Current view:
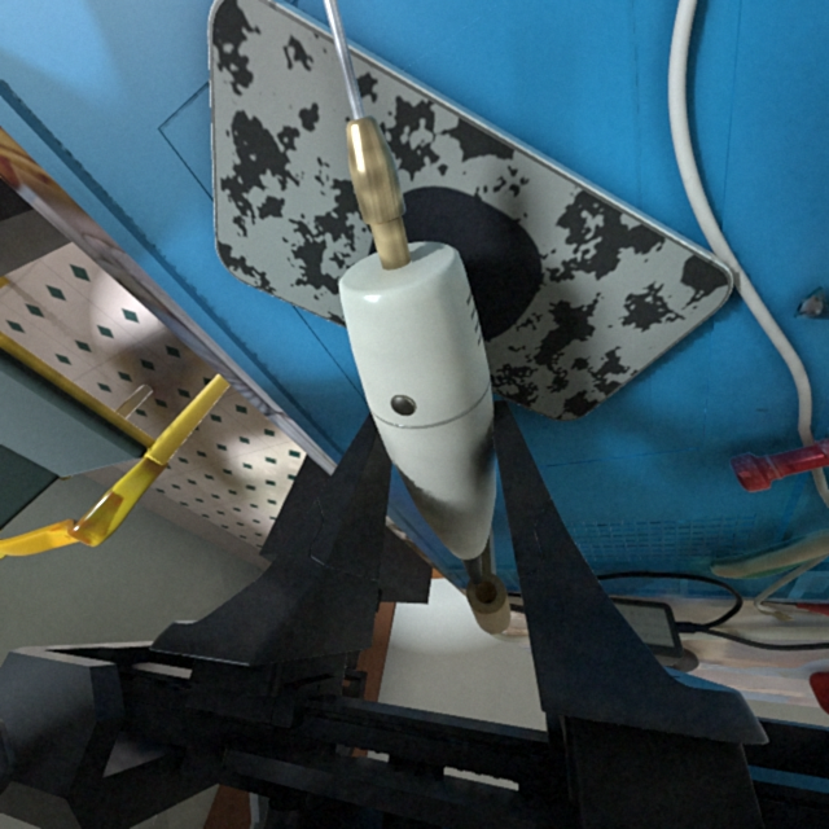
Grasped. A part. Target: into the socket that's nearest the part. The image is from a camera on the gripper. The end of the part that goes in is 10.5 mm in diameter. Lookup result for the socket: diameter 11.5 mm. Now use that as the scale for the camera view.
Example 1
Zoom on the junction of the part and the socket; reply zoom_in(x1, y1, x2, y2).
zoom_in(410, 500, 540, 630)
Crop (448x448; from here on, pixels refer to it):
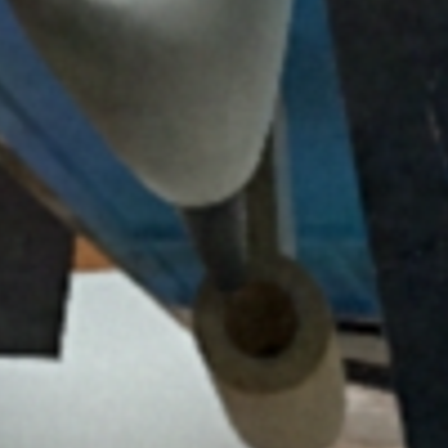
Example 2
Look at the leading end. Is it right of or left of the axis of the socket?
left
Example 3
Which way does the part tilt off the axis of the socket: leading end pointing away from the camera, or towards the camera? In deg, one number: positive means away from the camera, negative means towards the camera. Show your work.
Leading end at (227, 272)
50 mm back along its center line: (185, 107)
If it were straight, that would be at (176, 124)
The difference has a component of 14.0 px away from the camera
At about 7.43 px/mm, that's 14.0 / 7.43 = 1.9 mm
Its back end leans asin(1.9 / 50) = 2° that way, so its leading end points towards the camera
Answer: -2
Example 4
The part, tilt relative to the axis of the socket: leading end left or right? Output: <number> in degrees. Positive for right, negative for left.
-2
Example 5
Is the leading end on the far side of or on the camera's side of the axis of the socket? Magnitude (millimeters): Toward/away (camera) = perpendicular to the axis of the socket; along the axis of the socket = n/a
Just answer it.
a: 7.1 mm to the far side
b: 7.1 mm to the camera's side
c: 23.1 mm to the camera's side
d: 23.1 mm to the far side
a
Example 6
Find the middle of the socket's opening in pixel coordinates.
(259, 318)
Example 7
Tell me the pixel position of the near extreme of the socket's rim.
(273, 358)
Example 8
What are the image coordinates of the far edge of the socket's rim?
(246, 280)
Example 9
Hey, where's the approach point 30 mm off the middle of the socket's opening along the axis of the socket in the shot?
(235, 241)
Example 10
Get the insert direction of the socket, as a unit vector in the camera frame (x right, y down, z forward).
[0.25, 0.69, 0.68]
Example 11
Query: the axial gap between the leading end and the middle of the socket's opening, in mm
2.1
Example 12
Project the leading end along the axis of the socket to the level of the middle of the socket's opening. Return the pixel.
(228, 277)
